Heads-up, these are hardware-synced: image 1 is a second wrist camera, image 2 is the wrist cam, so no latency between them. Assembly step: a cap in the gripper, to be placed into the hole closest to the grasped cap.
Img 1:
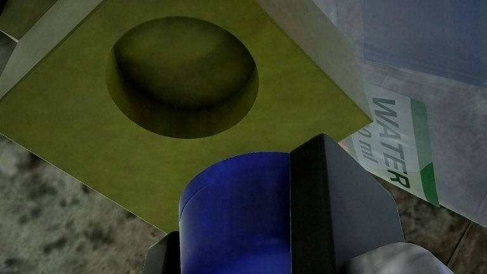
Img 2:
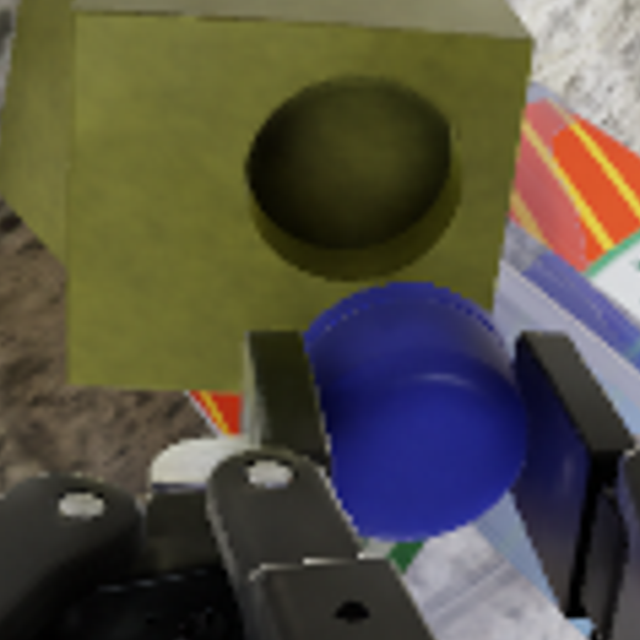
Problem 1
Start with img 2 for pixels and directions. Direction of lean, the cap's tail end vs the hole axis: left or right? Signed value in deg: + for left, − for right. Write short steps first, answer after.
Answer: Leading end at (397, 378)
10 mm back along its center line: (408, 423)
If it were straight, that would be at (406, 418)
The difference has a component of 0.6 px right
At about 7.73 px/mm, that's 0.6 / 7.73 = 0.1 mm
Its tail end leans asin(0.1 / 10) = 1° that way, so its leading end points left
=> -1

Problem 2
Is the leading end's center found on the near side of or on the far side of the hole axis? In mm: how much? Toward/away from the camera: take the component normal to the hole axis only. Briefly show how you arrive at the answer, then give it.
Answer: Img 2: leading end at (397, 378), hole at (354, 182)
Img 1: leading end at (259, 205), hole at (182, 83)
Let g be the gap along the axis, d the offset away from img 2's camera, and s the offset to the right in img 2
s ≈ -0.1 mm
In img 2 it looks 27.2 mm out along the axis: 0.4 g + 0.92 d = 27.2
In img 1 it looks 21.4 mm out along the axis: 0.61 g + 0.29 d - 0.73 s = 21.4
Solving: g = 26.4 mm, d = 18.1 mm
=> Far side, 18.1 mm

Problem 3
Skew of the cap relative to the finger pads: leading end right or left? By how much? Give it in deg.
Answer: 0°

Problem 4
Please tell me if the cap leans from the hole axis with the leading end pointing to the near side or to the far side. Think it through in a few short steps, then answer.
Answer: Leading end at (397, 378)
10 mm back along its center line: (408, 423)
If it were straight, that would be at (406, 418)
The difference has a component of 5.2 px to the far side
At about 6.39 px/mm, that's 5.2 / 6.39 = 0.8 mm
Its tail end leans asin(0.8 / 10) = 5° that way, so its leading end points to the near side
=> Near side
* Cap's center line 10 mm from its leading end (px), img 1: (265, 249)
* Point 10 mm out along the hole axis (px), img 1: (179, 113)
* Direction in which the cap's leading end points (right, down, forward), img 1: [-0.09, -0.71, 0.70]
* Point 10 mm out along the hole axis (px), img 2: (360, 209)
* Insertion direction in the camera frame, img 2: [-0.03, -0.45, 0.89]
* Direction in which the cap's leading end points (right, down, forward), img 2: [-0.06, -0.52, 0.85]
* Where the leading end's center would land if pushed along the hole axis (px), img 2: (378, 289)
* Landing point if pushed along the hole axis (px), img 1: (255, 115)
